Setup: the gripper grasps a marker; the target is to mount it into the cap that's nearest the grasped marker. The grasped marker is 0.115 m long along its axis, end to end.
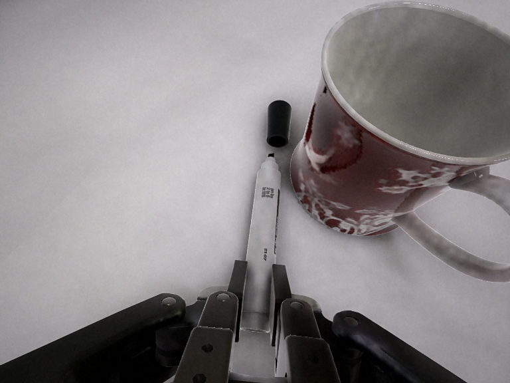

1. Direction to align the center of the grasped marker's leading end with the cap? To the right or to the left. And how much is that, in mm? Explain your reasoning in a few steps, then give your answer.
Leading end at (271, 153), cap at (277, 141)
Gap along the axis ≈ 10.3 mm
Pushed straight in, it lands at (272, 142)
Its miss has a component of 4.4 px to the left
Scale that way ≈ 1.33 px/mm
Offset = 4.4 / 1.33 = 3.3 mm
=> right, 3.3 mm
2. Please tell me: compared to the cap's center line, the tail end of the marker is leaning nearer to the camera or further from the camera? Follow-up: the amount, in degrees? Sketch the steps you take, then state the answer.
Leading end at (271, 153)
50 mm back along its center line: (266, 213)
If it were straight, that would be at (266, 217)
The difference has a component of 3.6 px nearer to the camera
At about 0.54 px/mm, that's 3.6 / 0.54 = 6.7 mm
Its tail end leans asin(6.7 / 50) = 8° that way, so its leading end points further from the camera
=> nearer, 8°
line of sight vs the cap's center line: 53°
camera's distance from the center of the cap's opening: 19.4 cm
